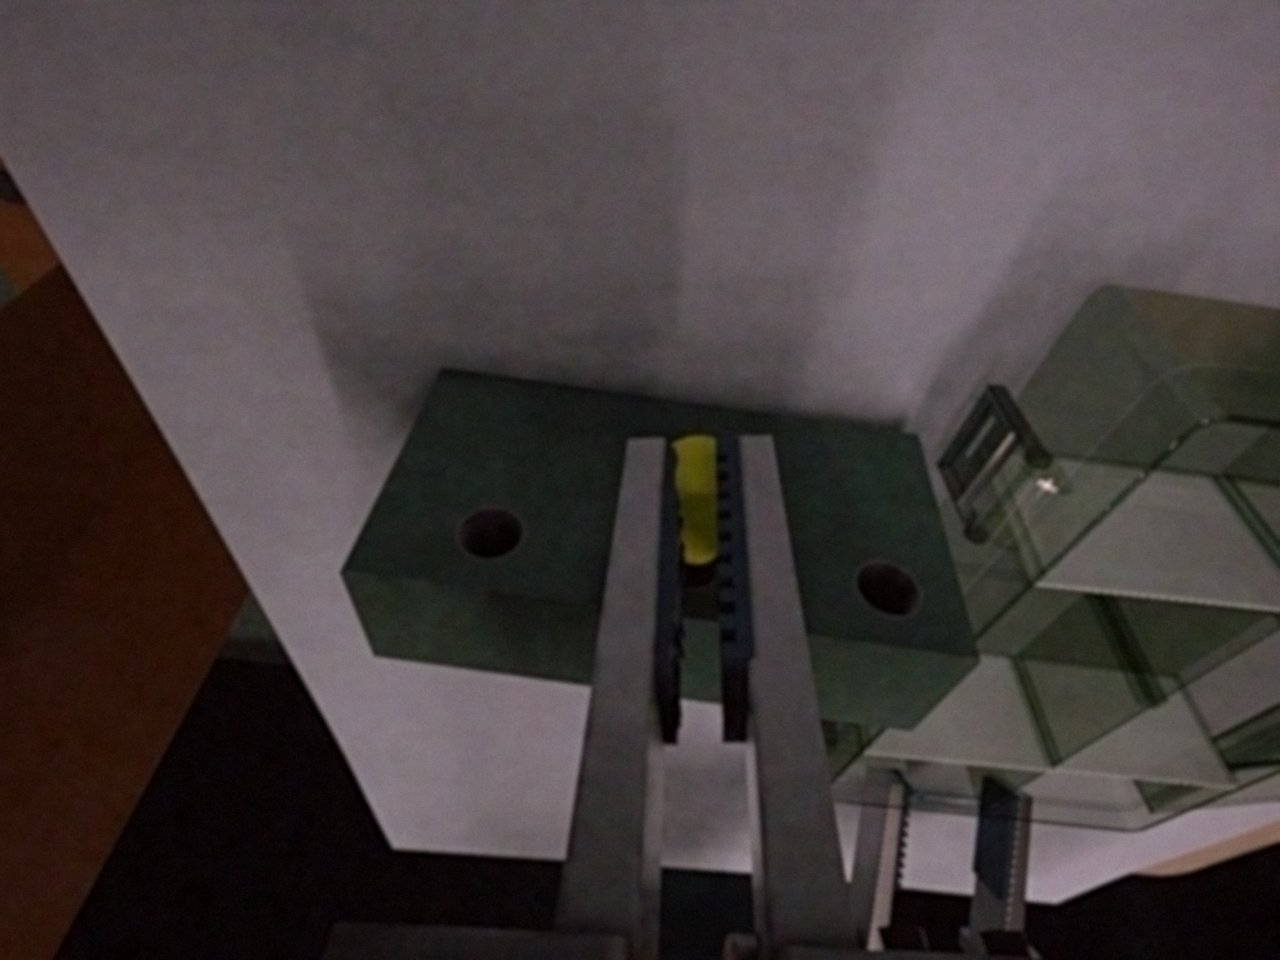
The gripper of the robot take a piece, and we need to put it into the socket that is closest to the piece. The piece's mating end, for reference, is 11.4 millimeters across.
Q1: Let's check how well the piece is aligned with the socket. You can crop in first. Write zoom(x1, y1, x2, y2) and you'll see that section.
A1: zoom(610, 410, 790, 590)
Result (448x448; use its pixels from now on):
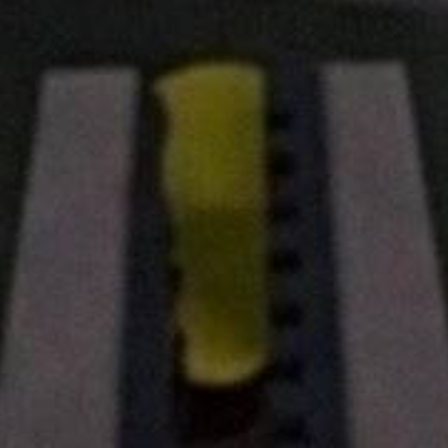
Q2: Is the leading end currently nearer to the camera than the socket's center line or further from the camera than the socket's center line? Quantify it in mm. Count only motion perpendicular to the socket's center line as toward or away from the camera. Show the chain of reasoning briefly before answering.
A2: Leading end at (214, 345), socket at (198, 375)
Gap along the axis ≈ 3.8 mm
Pushed straight in, it lands at (206, 375)
Its miss has a component of 2.3 px further from the camera
Scale that way ≈ 10.27 px/mm
Offset = 2.3 / 10.27 = 0.2 mm
Answer: 0.2 mm further
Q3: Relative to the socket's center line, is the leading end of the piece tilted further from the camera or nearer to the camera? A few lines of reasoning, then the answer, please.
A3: Leading end at (214, 345)
20 mm back along its center line: (221, 174)
If it were straight, that would be at (261, 168)
The difference has a component of 13.6 px nearer to the camera
At about 10.64 px/mm, that's 13.6 / 10.64 = 1.3 mm
Its back end leans asin(1.3 / 20) = 4° that way, so its leading end points further from the camera
Answer: further
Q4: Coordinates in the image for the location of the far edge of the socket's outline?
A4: (213, 316)
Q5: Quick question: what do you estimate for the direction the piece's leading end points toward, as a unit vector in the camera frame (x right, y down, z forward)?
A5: [0.04, 0.65, 0.75]
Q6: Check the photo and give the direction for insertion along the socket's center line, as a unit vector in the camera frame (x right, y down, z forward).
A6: [-0.10, 0.67, 0.73]
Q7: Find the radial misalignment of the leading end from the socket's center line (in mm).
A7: 0.7
